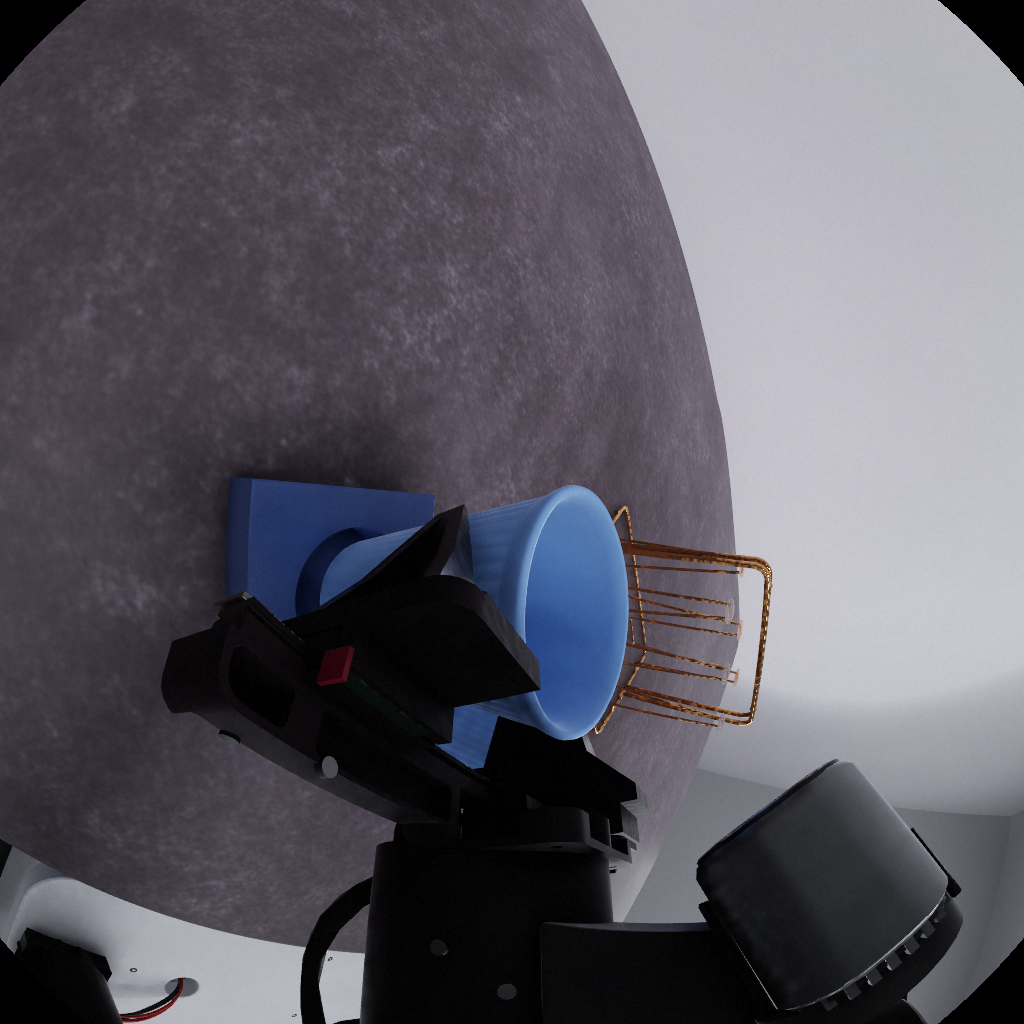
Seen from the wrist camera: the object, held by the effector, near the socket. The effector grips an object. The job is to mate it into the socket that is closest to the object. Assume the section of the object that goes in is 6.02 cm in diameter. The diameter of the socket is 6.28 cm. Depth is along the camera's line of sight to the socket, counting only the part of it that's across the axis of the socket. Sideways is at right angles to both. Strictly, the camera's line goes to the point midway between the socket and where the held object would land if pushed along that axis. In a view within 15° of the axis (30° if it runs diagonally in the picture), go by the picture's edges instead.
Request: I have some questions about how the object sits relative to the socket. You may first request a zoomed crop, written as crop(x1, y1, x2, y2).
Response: crop(240, 450, 680, 890)
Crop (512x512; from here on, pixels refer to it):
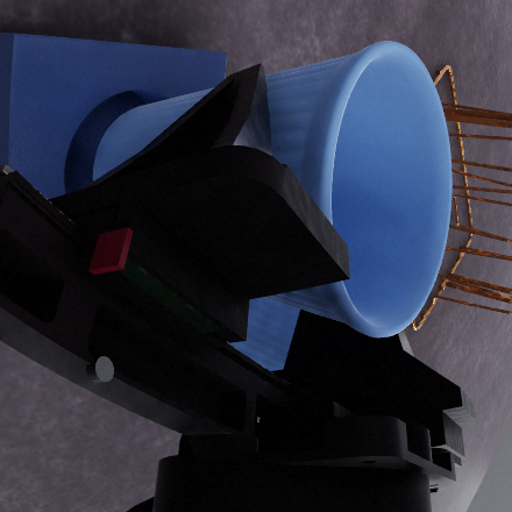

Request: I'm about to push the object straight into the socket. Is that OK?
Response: No. Tilt the object's rear end 10° toward the bottom of the picture, pivoting on its leading end. Move the object 2.8 mm toward the viewer. Then push it straight in.
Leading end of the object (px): [150, 176]
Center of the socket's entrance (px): [136, 170]
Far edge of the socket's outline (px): [192, 191]
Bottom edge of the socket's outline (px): [109, 245]
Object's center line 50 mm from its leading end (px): [248, 183]
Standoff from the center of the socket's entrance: 6.1 mm
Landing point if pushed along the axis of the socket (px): [141, 173]
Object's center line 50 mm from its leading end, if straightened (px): [239, 209]
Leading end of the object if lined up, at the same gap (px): [144, 173]
